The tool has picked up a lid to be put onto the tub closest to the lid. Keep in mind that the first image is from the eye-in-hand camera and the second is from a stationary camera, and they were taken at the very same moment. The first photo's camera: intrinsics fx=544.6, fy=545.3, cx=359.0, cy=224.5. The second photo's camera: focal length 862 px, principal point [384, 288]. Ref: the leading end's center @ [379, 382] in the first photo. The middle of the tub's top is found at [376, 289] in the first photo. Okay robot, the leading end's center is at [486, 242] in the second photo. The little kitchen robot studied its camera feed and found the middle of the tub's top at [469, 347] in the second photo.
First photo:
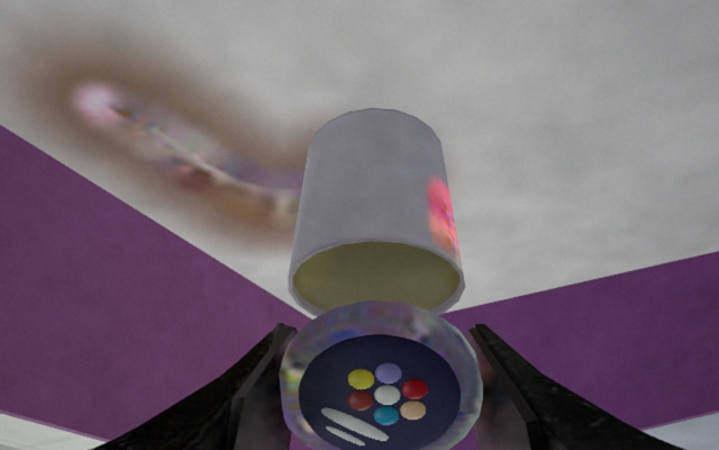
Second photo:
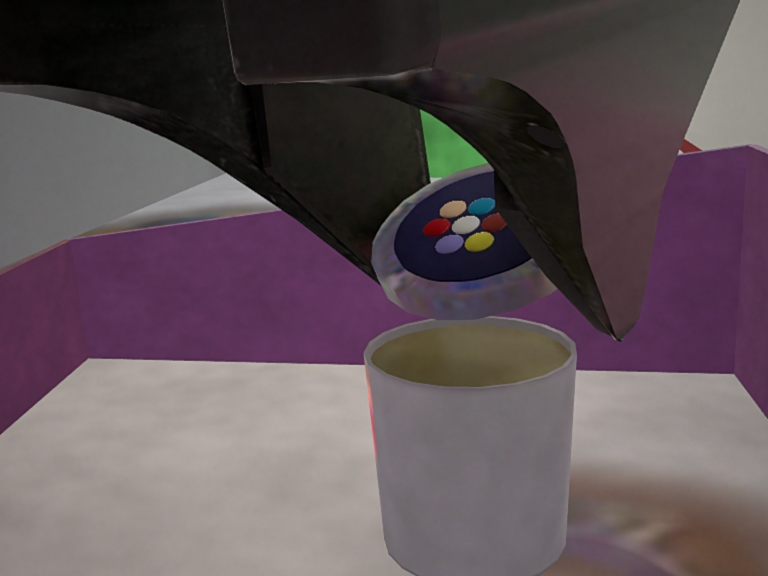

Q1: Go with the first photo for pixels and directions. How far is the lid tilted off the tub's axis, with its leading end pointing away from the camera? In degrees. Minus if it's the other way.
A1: 26
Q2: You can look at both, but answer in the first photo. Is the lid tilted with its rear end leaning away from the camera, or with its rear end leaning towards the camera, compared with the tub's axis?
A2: Towards
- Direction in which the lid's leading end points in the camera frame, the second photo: [0.32, 0.75, 0.57]
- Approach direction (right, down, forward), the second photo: [0.05, 0.96, 0.27]
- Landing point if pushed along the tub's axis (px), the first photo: [378, 305]
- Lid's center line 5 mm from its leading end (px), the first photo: [379, 398]
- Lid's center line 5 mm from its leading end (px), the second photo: [480, 223]
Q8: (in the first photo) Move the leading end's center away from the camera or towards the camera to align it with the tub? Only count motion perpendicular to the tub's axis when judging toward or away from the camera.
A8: Towards
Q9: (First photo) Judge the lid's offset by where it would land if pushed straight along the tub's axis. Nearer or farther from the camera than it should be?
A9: farther
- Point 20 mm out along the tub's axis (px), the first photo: [376, 366]
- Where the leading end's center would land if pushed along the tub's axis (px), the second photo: [488, 335]
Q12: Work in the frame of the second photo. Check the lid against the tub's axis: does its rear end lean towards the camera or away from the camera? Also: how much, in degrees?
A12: 23 deg towards
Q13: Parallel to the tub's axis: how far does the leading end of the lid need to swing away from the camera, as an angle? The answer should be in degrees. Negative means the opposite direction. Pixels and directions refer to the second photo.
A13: -23
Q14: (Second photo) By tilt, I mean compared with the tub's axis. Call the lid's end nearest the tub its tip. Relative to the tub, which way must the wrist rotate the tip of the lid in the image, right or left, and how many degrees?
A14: Left, 14 degrees
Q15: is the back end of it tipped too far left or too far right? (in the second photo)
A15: left
